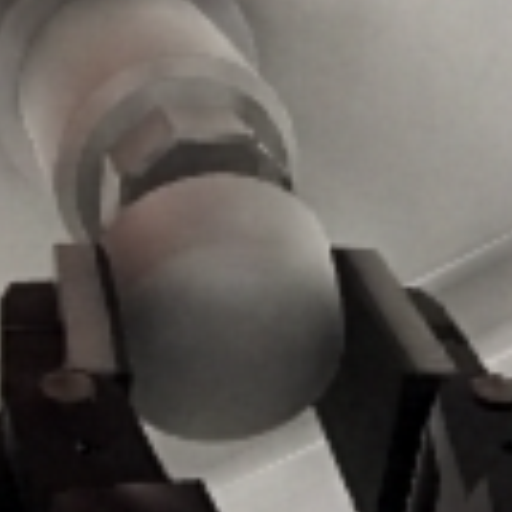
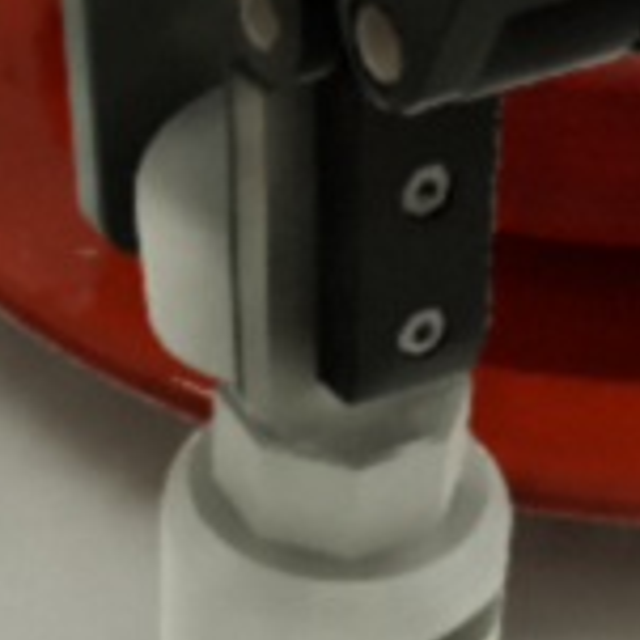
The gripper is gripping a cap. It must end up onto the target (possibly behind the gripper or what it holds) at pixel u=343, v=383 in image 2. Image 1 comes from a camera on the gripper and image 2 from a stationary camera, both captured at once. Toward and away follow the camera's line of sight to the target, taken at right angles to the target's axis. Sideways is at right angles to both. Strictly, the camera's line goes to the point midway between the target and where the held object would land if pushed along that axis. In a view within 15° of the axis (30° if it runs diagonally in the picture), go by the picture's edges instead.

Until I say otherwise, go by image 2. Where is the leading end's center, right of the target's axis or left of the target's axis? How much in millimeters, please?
left, 4.2 mm
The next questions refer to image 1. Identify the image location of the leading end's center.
(210, 283)
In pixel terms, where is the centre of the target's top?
(204, 216)
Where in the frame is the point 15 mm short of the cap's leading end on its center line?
(227, 353)
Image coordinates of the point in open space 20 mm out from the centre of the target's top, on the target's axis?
(240, 277)
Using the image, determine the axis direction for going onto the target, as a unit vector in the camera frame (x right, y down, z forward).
[-0.03, -0.39, 0.92]
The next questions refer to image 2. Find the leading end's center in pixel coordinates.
(307, 278)
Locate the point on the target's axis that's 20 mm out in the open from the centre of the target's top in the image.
(353, 226)
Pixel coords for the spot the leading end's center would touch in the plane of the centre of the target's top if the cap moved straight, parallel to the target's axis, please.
(302, 382)
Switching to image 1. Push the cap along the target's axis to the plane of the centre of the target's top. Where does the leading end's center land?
(188, 241)
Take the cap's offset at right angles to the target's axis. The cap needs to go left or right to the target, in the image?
Right
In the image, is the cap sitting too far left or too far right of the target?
Left
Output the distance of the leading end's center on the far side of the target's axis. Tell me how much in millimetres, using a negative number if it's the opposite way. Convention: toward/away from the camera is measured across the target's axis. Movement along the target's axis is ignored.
2.1
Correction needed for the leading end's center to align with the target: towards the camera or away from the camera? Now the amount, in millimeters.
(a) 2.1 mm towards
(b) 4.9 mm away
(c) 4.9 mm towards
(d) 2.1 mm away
a
